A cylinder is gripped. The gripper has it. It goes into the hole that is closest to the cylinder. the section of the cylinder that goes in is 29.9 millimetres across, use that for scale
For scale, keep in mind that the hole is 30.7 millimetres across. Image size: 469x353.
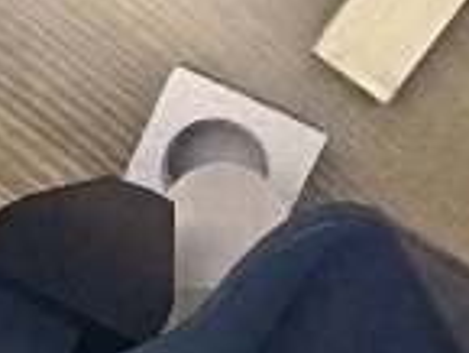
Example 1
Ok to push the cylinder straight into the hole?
Not yet. Shift the cylinder 2.7 mm left and 6.6 mm up in the image. Then guide it straight in.

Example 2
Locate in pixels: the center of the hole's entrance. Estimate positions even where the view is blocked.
(214, 171)

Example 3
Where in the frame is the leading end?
(222, 226)

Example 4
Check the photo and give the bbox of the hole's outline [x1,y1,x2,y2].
[160, 118, 269, 224]

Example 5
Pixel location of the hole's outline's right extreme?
(269, 171)

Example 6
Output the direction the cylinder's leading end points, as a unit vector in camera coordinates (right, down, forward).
[-0.07, -0.36, 0.93]

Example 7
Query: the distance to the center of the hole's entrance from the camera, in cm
21.1 cm

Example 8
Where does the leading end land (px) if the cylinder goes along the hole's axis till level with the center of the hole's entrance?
(224, 194)

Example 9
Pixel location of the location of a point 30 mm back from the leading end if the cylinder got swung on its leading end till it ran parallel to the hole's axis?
(219, 260)
